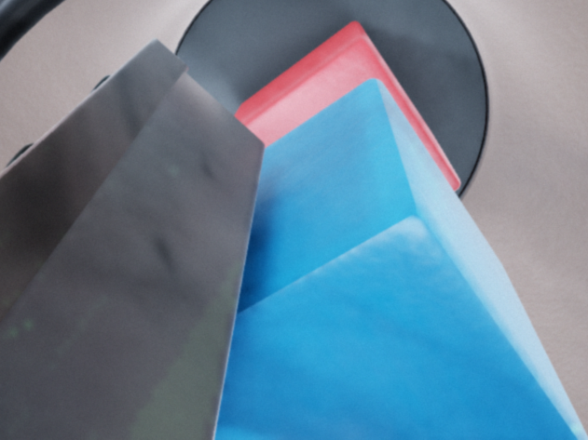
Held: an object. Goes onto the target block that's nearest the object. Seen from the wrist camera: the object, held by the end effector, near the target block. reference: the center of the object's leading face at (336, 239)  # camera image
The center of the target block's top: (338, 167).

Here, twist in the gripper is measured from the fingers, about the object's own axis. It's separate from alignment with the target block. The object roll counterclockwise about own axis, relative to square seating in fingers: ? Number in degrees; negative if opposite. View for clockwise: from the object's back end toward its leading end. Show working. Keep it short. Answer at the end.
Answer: Across its leading end, its midline runs from (241, 294) to (445, 176)
Square in the fingers, that would run from (254, 306) to (432, 160)
So it's rolled about 10° clockwise
=> -10
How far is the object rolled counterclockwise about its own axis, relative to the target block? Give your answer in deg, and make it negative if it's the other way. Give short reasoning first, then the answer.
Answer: Across its leading end, its midline runs from (241, 294) to (445, 176)
Matched to the target block, that would run from (242, 295) to (444, 174)
So it's rolled about 1° clockwise
=> -1
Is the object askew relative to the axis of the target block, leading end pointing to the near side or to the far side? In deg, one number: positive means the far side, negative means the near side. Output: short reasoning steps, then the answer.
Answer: If it were straight, the object would be seen about 26° from end-on
It's seen about 32° from end-on
Its back end leans 32 - 26 = 6° to the far side, so its leading end points to the near side
=> -6
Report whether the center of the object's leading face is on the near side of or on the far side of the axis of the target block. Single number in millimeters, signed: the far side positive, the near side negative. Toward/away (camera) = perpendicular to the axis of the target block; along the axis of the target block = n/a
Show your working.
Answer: Leading end at (336, 239), target block at (338, 167)
Gap along the axis ≈ 30.6 mm
Pushed straight on, it lands at (335, 169)
Its miss has a component of 1.6 px to the far side
Scale that way ≈ 4.94 px/mm
Offset = 1.6 / 4.94 = 0.3 mm
=> 0.3
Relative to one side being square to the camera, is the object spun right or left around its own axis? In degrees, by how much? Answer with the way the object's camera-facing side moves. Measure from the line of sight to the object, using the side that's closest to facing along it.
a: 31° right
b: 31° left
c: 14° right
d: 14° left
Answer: b
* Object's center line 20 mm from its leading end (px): (341, 332)
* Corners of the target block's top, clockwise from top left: (210, 147), (363, 34), (465, 187), (317, 277)
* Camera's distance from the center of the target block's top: 11.0 cm
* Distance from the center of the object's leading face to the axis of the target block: 0.7 mm
